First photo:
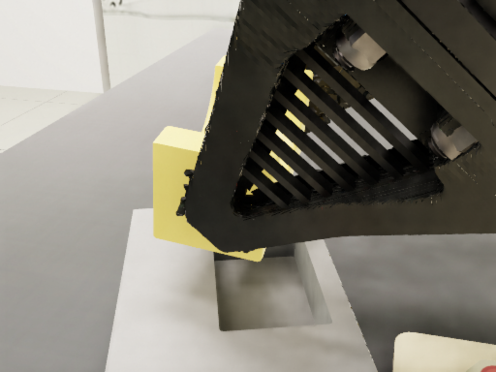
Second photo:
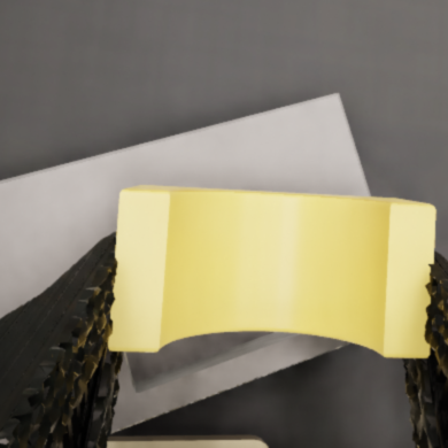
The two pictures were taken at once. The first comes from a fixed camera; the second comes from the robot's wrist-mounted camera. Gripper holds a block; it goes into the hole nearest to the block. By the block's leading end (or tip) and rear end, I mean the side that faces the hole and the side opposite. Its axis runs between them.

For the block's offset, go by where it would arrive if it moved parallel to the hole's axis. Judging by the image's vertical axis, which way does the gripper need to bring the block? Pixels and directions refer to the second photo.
Down

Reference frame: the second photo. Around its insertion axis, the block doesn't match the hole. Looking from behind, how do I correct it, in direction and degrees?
Counter-clockwise by 19°

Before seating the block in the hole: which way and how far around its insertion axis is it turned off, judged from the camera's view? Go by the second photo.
clockwise 19°

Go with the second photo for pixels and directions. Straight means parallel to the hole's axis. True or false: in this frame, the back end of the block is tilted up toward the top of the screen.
False

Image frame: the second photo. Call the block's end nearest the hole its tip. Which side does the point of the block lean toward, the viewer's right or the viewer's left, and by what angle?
The viewer's right, 7°

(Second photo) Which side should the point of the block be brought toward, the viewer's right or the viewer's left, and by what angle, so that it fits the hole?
The viewer's left, 7°

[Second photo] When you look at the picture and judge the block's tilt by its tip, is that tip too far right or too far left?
The tip is too far right.

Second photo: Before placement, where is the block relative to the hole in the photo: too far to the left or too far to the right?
It's too far to the right.

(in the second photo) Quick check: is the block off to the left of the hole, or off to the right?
It's off to the right.
